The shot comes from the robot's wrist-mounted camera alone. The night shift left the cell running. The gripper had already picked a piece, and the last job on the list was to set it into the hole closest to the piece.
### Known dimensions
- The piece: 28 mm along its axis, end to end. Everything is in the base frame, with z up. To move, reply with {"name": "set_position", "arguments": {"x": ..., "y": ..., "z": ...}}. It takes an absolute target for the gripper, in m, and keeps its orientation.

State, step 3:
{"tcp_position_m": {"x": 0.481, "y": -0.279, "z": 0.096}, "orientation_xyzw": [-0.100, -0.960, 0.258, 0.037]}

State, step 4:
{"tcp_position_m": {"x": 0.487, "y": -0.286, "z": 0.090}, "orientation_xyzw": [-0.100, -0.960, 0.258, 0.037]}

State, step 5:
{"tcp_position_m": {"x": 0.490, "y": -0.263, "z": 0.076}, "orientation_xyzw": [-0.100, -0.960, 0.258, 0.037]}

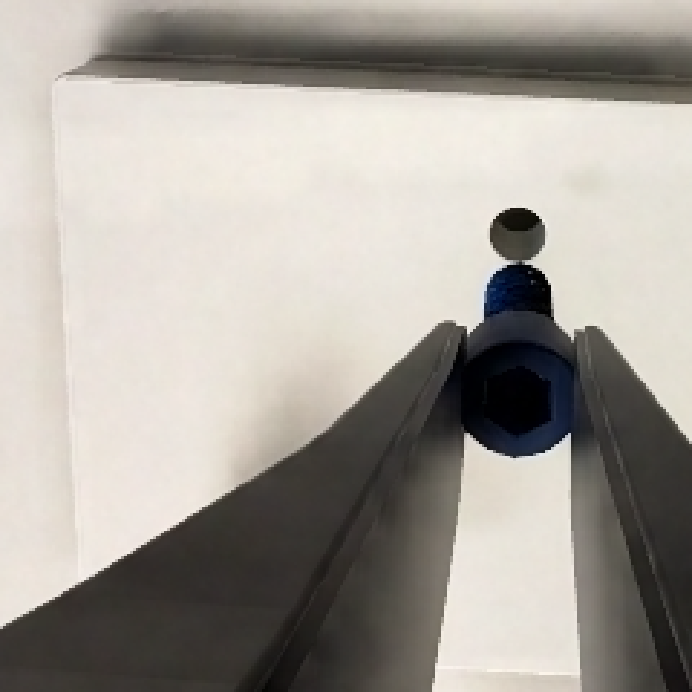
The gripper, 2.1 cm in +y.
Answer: {"name": "set_position", "arguments": {"x": 0.490, "y": -0.242, "z": 0.076}}

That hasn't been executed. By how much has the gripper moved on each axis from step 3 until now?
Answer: {"x": 0.009, "y": 0.016, "z": -0.020}
